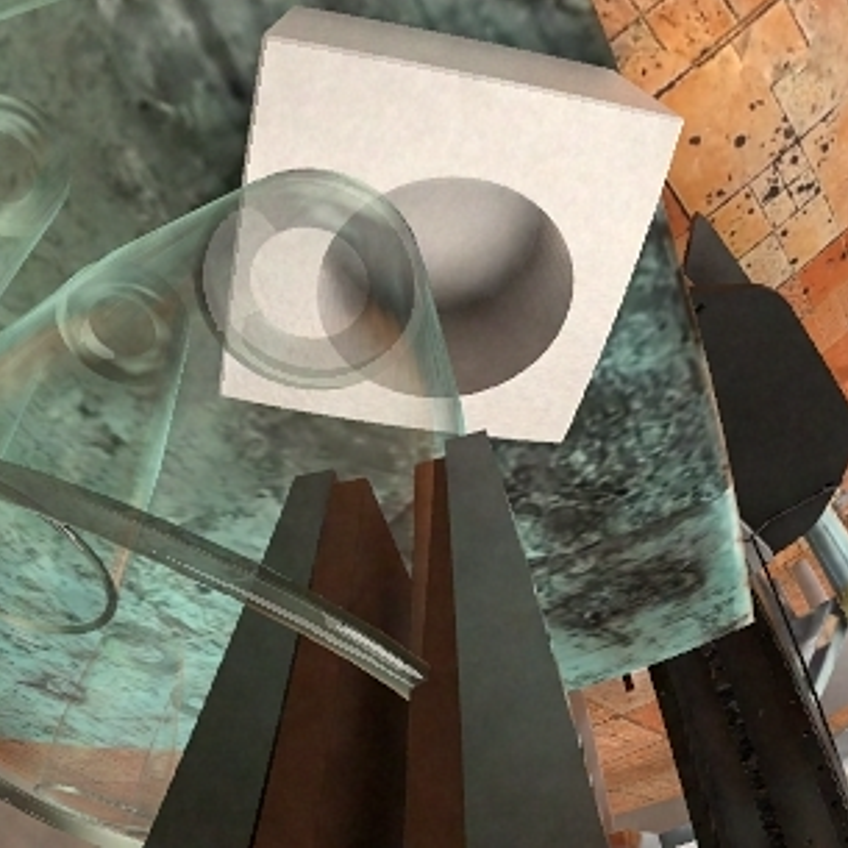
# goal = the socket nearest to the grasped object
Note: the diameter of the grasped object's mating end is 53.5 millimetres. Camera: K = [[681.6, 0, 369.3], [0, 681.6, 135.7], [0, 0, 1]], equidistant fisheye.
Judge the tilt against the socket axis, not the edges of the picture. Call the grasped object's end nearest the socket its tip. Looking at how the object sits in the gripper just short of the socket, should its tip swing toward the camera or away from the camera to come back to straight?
Its tip should swing 7° toward the camera.
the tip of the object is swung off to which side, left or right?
right
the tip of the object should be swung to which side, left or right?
left
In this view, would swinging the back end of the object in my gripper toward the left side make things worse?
Yes
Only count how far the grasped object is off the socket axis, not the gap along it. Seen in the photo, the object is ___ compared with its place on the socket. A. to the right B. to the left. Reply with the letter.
B
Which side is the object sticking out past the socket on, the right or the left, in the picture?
left
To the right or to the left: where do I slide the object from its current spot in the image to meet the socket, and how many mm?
To the right, 29 mm
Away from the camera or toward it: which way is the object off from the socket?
toward
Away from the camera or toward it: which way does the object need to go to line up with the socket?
away
